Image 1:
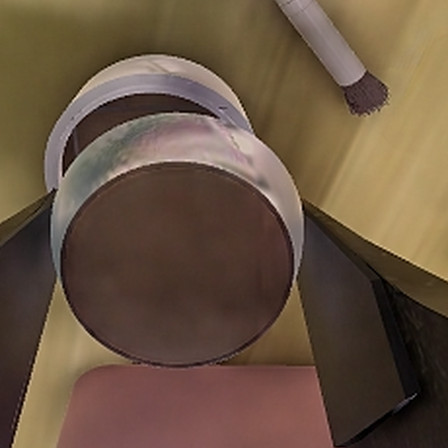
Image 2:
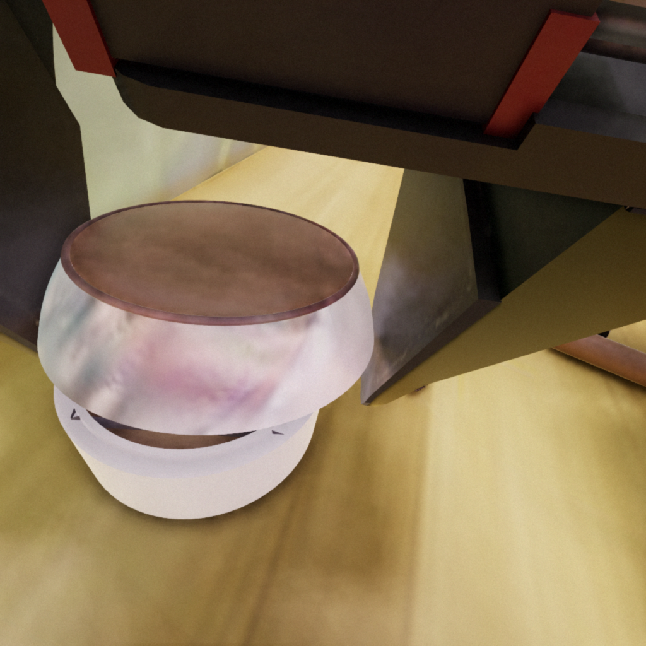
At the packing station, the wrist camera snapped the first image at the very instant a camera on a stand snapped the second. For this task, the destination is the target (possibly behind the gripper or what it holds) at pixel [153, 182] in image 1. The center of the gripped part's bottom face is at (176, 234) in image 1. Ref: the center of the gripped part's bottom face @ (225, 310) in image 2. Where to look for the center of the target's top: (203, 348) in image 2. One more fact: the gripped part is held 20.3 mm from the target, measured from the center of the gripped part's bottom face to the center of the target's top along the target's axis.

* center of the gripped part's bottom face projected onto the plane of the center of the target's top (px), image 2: (228, 364)
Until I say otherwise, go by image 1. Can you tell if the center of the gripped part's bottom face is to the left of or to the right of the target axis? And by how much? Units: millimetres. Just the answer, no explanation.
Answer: right, 9 mm
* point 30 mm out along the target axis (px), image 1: (146, 241)
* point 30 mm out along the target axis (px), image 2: (194, 261)
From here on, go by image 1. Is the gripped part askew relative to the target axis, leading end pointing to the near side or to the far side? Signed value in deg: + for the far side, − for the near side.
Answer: 7
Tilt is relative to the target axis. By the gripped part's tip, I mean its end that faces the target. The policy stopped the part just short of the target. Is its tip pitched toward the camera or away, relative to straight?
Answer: Its tip is pitched away from the camera.
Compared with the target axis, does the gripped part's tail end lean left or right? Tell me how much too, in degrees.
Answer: 0°
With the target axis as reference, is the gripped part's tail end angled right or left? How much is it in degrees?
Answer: 0°
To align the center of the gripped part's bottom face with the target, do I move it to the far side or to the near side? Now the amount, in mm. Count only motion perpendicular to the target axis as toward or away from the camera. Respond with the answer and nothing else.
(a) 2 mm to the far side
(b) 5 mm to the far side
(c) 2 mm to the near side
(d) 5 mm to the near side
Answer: d
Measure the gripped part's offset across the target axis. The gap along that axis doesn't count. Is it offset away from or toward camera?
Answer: Away
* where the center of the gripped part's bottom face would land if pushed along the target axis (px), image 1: (177, 195)
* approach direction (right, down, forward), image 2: [-0.14, 0.74, 0.65]
